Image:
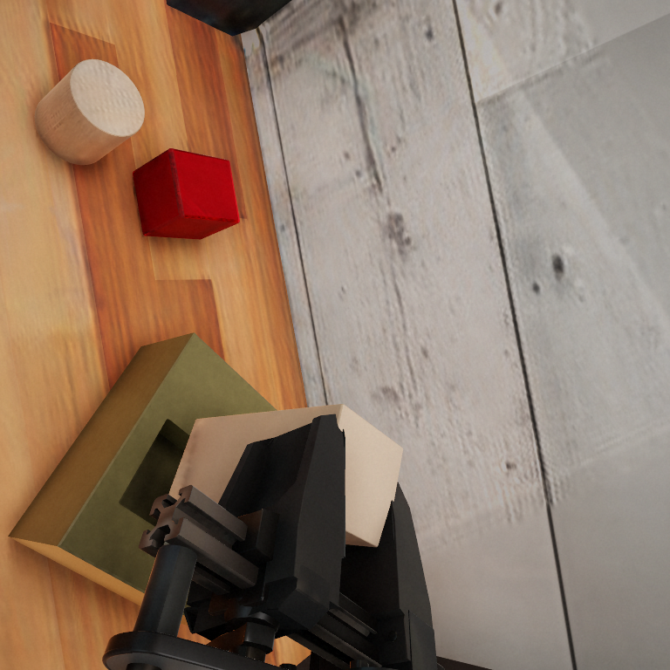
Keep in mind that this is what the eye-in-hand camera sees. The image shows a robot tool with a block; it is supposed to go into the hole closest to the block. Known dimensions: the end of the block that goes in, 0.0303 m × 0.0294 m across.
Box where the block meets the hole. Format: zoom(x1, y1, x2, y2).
zoom(0, 290, 370, 660)
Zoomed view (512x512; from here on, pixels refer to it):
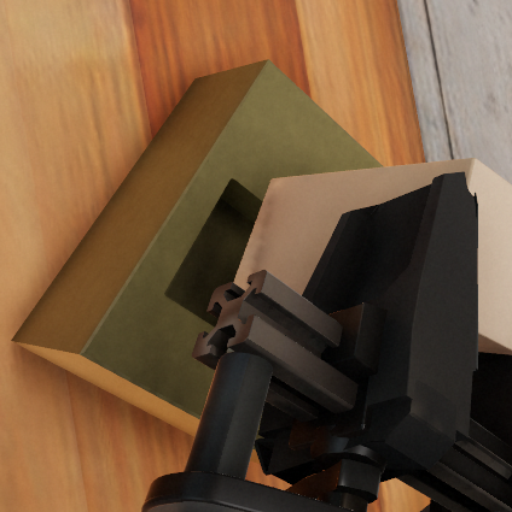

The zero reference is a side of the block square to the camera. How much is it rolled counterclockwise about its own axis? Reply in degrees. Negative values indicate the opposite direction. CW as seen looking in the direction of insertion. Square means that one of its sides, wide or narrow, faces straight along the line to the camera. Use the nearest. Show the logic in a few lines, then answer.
Across its leading end, its midline runs from (274, 320) to (316, 203)
Square to the camera, that would run from (292, 323) to (299, 198)
So it's rolled about 21° clockwise
Answer: -21

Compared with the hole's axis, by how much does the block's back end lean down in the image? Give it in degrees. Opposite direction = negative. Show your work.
Leading end at (296, 259)
50 mm back along its center line: (451, 260)
If it were straight, that would be at (451, 262)
The difference has a component of 1.9 px up in the image
At about 5.16 px/mm, that's 1.9 / 5.16 = 0.4 mm
Its back end leans asin(0.4 / 50) = 0° that way
Answer: 0

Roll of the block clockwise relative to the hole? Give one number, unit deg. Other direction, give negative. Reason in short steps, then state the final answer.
Across its leading end, its midline runs from (274, 320) to (316, 203)
Matched to the hole, that would run from (267, 317) to (322, 208)
So it's rolled about 9° counterclockwise
Answer: -9

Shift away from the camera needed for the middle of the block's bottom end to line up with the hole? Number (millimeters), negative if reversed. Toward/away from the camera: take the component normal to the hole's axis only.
-4.2

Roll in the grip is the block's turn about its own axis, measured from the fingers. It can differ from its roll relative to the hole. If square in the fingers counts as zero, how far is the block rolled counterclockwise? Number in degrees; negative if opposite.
9

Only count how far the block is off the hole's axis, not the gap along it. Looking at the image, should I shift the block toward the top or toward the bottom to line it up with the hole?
Shift it toward the bottom of the image.

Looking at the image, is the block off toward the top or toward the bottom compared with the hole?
It's off toward the top of the image.
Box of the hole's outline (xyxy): [161, 177, 317, 357]
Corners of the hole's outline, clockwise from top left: (231, 177), (317, 244), (261, 357), (161, 293)
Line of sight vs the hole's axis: 34°
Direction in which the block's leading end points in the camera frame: [-0.76, 0.16, 0.63]
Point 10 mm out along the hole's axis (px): (270, 267)
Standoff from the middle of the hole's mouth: 14.1 mm
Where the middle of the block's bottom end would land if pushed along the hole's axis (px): (261, 259)
